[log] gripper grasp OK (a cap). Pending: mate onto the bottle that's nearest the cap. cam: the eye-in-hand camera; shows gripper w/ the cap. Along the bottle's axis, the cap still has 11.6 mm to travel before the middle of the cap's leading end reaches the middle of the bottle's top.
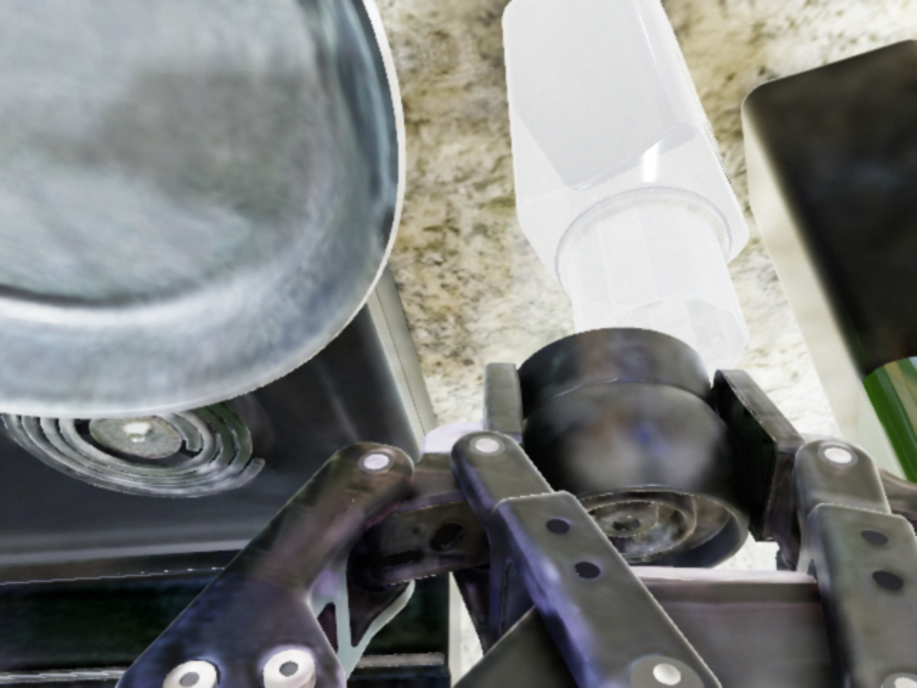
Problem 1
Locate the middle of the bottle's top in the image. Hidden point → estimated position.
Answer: (662, 351)
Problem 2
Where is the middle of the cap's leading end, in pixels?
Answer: (606, 391)
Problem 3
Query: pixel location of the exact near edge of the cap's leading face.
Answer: (590, 328)
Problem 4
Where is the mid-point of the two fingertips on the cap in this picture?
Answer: (610, 396)
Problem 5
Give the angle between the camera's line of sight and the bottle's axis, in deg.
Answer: 52.7
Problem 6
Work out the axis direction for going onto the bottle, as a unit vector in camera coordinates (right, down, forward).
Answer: [0.00, -0.77, 0.64]
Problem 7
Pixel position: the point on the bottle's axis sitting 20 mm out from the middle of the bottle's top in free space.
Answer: (677, 418)
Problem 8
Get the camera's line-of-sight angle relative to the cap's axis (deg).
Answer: 54.0
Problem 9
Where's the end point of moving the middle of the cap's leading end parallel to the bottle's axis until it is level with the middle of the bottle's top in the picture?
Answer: (600, 353)
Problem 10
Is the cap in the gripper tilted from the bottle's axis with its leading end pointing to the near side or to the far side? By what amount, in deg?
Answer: 1.0 deg to the far side
